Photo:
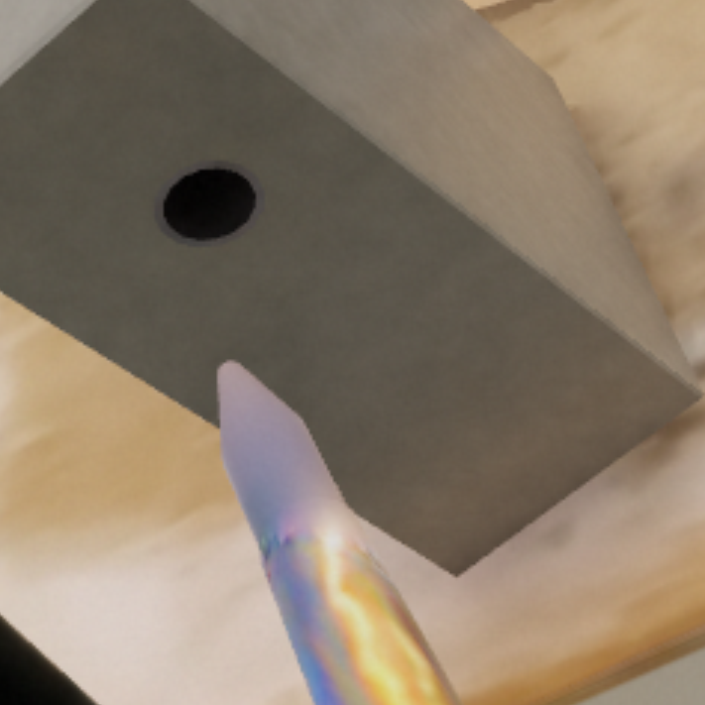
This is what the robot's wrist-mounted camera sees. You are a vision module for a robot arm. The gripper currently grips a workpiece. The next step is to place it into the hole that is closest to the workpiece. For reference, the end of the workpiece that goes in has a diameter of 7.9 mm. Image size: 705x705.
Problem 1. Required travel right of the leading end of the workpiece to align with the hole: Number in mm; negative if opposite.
1.5

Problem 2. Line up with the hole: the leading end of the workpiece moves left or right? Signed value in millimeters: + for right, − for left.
1.5

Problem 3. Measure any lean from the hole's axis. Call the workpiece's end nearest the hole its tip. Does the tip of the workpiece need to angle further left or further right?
Further right

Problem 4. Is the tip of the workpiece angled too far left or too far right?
Too far left

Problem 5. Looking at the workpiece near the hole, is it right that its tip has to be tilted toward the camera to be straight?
Yes

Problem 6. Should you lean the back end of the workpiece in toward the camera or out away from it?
away

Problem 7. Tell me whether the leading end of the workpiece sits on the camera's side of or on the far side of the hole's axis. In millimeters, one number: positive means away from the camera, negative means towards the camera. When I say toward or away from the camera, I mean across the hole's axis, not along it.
-7.5
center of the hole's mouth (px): [209, 204]
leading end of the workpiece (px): [230, 372]
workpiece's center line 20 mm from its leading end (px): [303, 526]
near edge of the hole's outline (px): [201, 169]
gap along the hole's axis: 28.0 mm
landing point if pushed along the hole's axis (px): [179, 146]
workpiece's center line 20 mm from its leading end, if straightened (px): [275, 575]
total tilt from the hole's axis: 13.2°
